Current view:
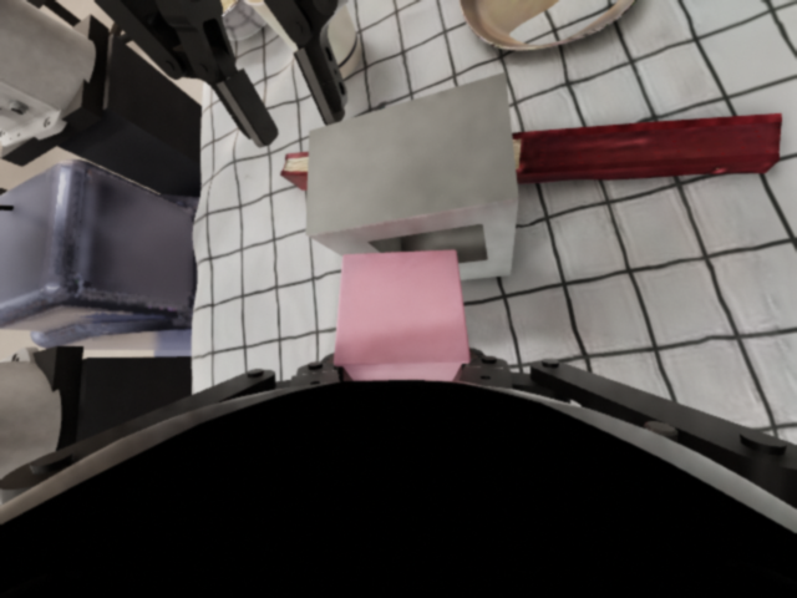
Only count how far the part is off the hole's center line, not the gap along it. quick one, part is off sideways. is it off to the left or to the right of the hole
to the left
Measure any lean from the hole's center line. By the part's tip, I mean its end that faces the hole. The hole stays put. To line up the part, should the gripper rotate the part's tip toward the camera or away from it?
Rotate the tip 17° toward the camera.
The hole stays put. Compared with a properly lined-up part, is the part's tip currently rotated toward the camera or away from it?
The tip is rotated 17° away from the camera.
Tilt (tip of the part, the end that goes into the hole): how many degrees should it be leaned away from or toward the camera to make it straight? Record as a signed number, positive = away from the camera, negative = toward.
-17°
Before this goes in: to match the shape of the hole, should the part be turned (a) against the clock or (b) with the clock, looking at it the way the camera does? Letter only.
a
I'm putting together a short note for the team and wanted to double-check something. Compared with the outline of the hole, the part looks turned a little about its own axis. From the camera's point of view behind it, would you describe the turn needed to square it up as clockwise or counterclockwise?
Counterclockwise
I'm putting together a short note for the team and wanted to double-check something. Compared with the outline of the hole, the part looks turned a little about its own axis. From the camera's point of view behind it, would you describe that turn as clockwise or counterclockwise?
Clockwise
